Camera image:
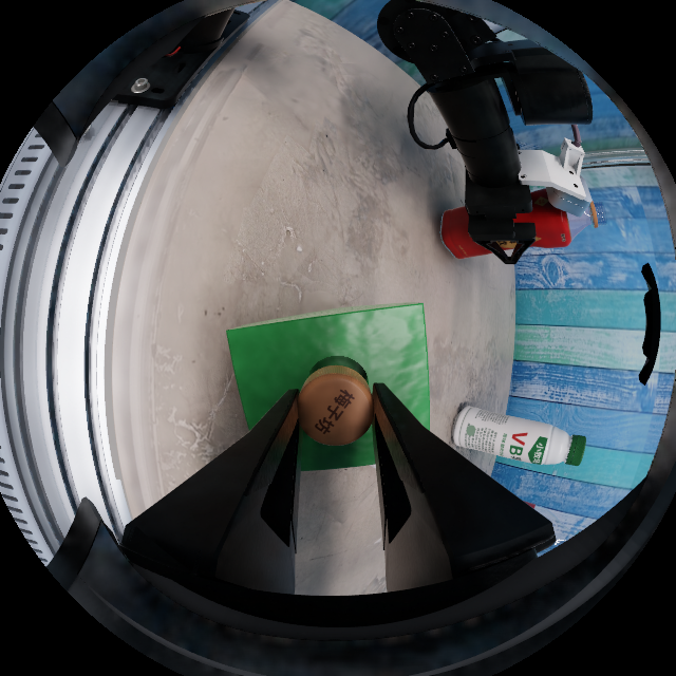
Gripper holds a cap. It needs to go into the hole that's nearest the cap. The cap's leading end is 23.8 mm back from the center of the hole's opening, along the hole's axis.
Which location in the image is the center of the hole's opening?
[337, 386]
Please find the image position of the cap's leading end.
[335, 399]
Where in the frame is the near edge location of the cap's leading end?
[337, 365]
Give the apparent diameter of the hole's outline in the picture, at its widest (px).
62 px
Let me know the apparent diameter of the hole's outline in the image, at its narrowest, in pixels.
58 px
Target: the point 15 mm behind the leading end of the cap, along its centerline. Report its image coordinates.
[335, 412]
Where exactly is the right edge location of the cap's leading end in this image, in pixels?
[371, 401]
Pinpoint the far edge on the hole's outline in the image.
[335, 414]
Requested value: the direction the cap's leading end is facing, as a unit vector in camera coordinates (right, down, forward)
[0.01, -0.09, 1.00]
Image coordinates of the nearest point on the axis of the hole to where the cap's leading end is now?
[336, 404]
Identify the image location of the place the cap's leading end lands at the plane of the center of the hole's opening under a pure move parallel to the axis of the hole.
[336, 382]
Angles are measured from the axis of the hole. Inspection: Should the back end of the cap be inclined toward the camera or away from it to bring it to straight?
The back end should be inclined 4° away from the camera.
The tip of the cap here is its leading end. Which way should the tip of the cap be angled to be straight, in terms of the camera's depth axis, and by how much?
Toward the camera, 4°
